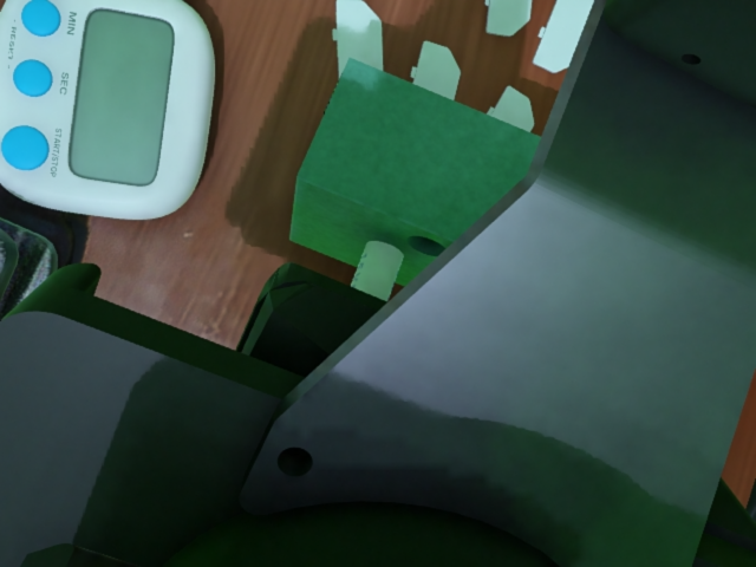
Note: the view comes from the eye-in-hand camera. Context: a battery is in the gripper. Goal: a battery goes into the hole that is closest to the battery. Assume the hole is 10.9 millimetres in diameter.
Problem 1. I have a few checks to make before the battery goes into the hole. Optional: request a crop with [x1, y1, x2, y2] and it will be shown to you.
[320, 170, 490, 340]
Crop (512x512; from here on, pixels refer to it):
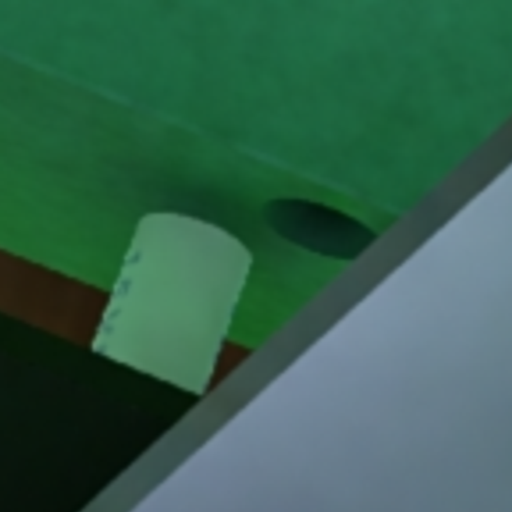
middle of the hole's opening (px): [321, 230]
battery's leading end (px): [197, 236]
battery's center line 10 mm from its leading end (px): [159, 339]
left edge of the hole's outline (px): [260, 207]
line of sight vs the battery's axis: 69°
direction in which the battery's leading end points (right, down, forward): [0.33, -0.89, 0.31]
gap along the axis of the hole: 2.7 mm
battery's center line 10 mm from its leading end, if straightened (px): [157, 339]

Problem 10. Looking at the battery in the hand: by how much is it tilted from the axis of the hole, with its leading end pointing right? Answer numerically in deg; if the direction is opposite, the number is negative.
-1

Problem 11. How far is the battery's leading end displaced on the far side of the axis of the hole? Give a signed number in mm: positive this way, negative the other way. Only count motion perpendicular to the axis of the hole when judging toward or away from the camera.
4.9

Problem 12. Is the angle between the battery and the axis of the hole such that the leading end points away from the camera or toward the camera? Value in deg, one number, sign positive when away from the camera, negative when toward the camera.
0

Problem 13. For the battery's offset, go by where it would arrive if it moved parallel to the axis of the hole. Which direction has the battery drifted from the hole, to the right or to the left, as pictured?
It has drifted to the left.
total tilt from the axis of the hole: 1°
